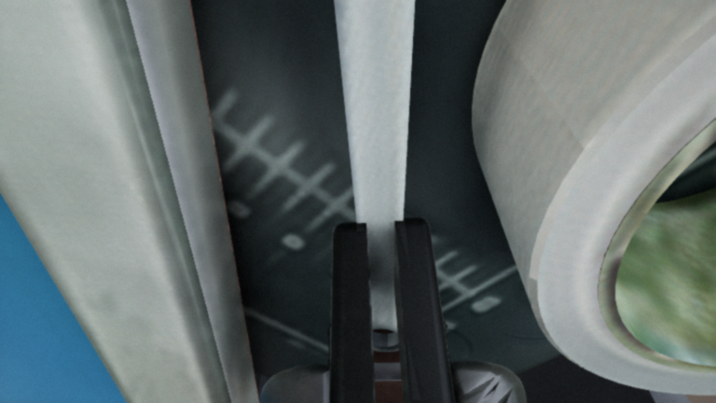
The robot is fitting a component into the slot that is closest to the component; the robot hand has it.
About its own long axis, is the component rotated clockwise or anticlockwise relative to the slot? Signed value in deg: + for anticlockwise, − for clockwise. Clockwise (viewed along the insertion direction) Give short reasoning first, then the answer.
Across its leading end, its midline runs from [367, 344] to [398, 346]
Matched to the slot, that would run from [367, 345] to [398, 344]
So it's rolled about 6° clockwise
So: -6

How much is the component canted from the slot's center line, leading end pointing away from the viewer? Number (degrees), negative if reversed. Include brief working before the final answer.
If it were straight, the component would be seen about 32° from end-on
It's seen about 26° from end-on
Its rear end leans 32 - 26 = 6° toward the viewer, so its leading end points away from the viewer
So: 6

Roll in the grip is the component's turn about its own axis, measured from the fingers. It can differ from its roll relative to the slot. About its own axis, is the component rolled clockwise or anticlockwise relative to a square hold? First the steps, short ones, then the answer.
Across its leading end, its midline runs from [367, 344] to [398, 346]
Square in the fingers, that would run from [367, 345] to [398, 344]
So it's rolled about 6° clockwise
So: clockwise

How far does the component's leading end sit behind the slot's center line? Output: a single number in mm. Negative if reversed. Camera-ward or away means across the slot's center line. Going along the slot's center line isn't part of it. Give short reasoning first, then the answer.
Leading end at [382, 345], slot at [382, 371]
Gap along the axis ≈ 2.4 mm
Pushed straight in, it lands at [382, 349]
Its miss has a component of 22.0 px away from the viewer
Scale that way ≈ 3.25 px/mm
Offset = 22.0 / 3.25 = 6.8 mm
So: 6.8

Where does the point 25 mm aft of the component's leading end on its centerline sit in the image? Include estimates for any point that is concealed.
[381, 298]

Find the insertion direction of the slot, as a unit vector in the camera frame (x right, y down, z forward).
[0.04, 0.76, 0.64]

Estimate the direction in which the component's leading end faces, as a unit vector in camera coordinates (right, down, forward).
[0.05, 0.70, 0.71]

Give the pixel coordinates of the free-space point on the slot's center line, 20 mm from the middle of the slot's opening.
[381, 330]

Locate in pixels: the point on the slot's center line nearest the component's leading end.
[382, 367]

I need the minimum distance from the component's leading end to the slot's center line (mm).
6.8
